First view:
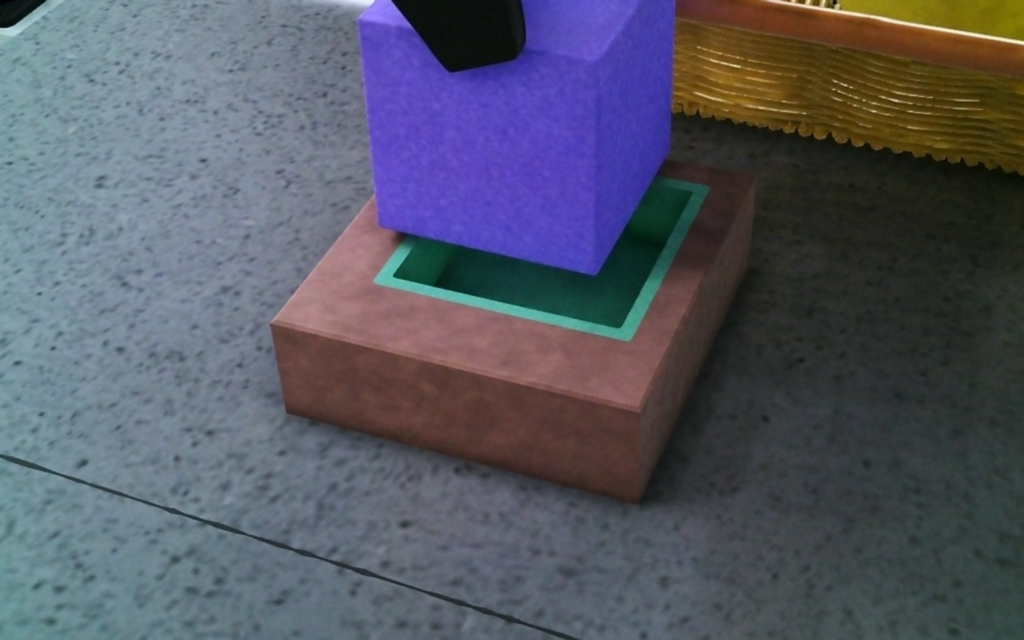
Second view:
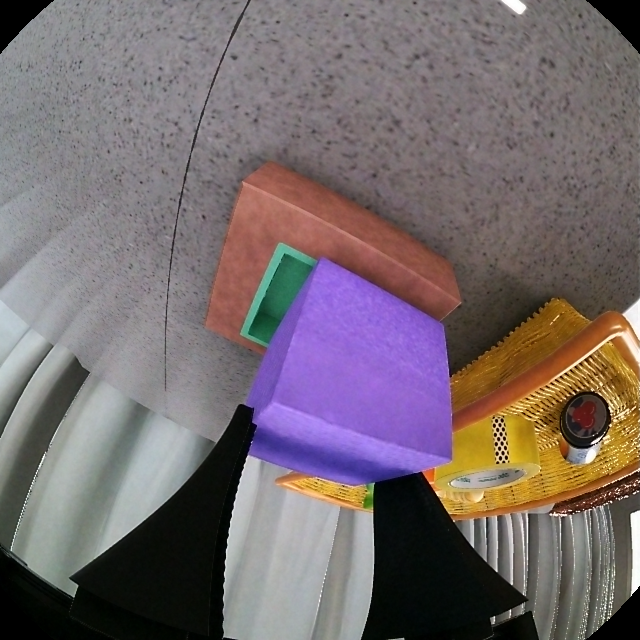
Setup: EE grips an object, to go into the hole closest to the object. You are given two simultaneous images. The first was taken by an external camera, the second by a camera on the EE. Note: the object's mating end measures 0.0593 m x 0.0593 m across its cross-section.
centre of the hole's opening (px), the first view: (547, 232)
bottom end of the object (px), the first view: (528, 188)
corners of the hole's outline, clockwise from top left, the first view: (484, 150), (694, 190), (620, 329), (390, 277)
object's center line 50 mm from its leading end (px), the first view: (523, 17)
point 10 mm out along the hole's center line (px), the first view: (546, 200)
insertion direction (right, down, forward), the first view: [0.04, 0.77, 0.64]
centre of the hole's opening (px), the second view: (319, 327)
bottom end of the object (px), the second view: (350, 331)
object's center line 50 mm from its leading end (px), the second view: (332, 436)
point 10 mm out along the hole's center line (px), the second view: (315, 342)
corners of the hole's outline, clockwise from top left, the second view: (284, 252), (409, 318), (343, 377), (247, 333)
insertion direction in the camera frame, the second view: [0.20, -0.70, 0.68]
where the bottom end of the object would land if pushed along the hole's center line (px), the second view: (351, 326)
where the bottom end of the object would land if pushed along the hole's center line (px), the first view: (528, 199)

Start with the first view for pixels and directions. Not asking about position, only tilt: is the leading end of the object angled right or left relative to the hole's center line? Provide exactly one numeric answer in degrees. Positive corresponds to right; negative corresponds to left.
-1

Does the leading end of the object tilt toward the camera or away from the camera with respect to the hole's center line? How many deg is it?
0°

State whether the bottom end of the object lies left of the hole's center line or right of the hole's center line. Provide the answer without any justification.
left

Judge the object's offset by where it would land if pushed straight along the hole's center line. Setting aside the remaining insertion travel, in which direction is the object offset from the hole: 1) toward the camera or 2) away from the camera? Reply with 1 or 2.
2

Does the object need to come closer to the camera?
Yes.

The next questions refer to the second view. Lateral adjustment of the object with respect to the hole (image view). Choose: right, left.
Left

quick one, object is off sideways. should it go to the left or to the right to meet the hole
to the left

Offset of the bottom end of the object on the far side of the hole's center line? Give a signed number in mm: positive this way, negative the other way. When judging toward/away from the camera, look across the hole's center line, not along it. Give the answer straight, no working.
-5.3
